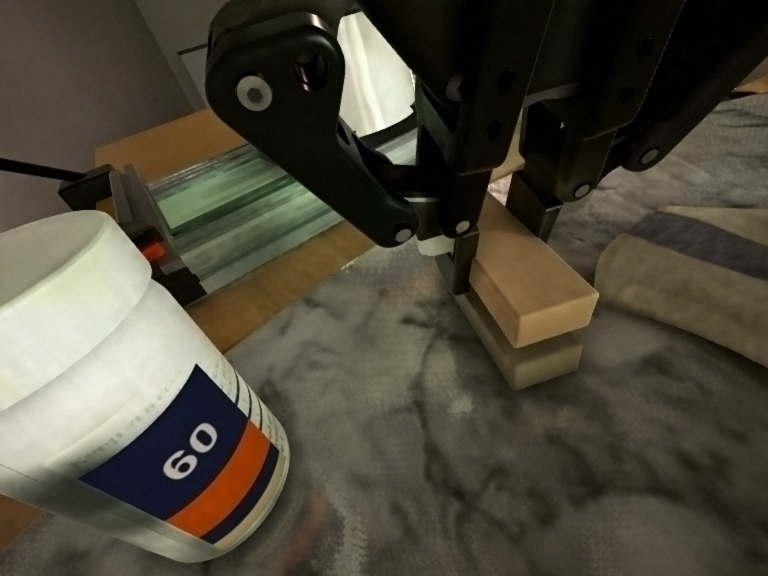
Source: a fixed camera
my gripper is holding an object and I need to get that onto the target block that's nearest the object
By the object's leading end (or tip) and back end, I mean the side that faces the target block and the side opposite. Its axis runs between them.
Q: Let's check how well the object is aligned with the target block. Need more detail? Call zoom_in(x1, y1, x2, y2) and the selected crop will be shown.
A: zoom_in(330, 160, 610, 440)
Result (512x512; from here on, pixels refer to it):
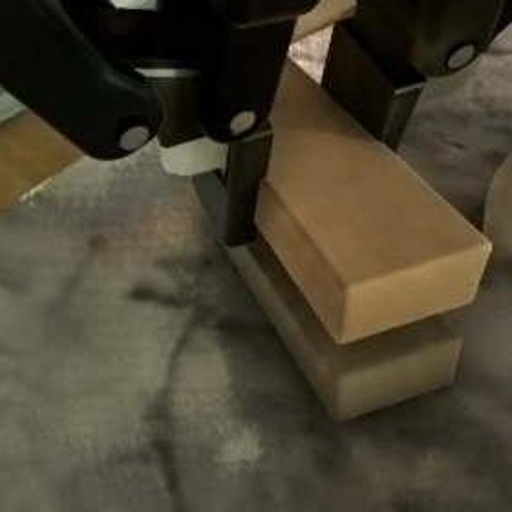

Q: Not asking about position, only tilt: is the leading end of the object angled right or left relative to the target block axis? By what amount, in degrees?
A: left, 3°

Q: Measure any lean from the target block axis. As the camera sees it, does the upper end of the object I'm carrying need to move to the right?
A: No

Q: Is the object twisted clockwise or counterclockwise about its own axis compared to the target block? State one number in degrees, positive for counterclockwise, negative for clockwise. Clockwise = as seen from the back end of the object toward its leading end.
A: 0

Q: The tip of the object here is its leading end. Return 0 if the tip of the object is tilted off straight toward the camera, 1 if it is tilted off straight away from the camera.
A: 1

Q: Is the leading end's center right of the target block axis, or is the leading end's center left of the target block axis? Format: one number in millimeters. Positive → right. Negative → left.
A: -0.3

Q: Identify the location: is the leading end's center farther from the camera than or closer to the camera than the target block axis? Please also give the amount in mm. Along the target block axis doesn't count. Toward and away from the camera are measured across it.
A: closer, 0.5 mm

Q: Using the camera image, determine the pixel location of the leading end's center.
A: (299, 194)

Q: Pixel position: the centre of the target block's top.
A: (301, 235)

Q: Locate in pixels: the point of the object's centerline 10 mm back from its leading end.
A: (302, 156)

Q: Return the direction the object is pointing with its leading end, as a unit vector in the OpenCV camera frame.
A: [0.17, 0.71, 0.68]

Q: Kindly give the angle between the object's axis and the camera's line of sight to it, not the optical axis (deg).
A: 49°

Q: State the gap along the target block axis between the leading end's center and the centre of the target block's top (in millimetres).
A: 12.2 mm

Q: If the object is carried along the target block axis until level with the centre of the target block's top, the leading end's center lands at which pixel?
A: (300, 236)

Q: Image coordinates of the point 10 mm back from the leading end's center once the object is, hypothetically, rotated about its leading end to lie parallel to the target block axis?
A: (299, 155)
